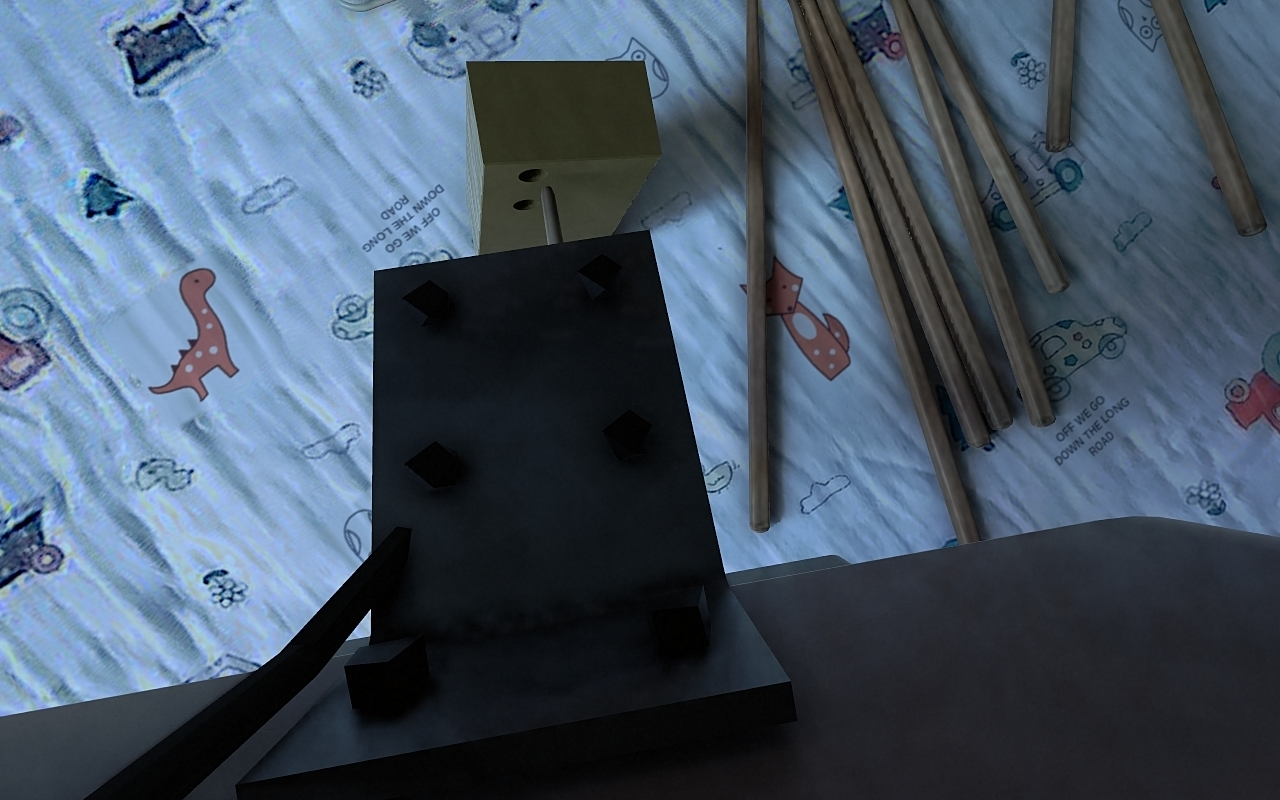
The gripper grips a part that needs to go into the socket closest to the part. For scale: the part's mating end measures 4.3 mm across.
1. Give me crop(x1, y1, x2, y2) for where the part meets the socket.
crop(500, 150, 600, 250)
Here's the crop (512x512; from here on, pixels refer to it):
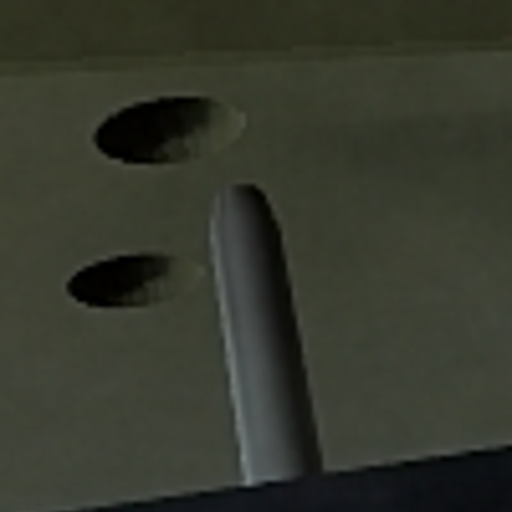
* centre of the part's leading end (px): (239, 198)
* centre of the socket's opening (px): (169, 131)
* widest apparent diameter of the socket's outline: 151 px
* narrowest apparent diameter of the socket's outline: 65 px
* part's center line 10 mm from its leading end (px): (268, 376)
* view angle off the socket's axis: 66 degrees
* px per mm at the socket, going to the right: 19.8
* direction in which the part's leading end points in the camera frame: [-0.17, -0.97, 0.18]
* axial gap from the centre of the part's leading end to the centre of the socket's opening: 3.3 mm
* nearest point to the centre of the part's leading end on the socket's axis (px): (180, 193)
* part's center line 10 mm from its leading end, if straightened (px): (272, 386)

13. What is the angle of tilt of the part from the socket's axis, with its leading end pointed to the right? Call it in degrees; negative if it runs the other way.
1

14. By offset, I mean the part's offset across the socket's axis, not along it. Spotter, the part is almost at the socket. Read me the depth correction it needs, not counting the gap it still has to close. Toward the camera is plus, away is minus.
+1.7 mm

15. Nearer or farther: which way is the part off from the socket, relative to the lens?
Farther

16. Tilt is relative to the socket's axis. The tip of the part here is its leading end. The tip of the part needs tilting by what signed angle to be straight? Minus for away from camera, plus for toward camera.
+7°

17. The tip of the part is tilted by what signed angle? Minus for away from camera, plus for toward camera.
-7°
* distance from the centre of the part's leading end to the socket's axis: 3.4 mm
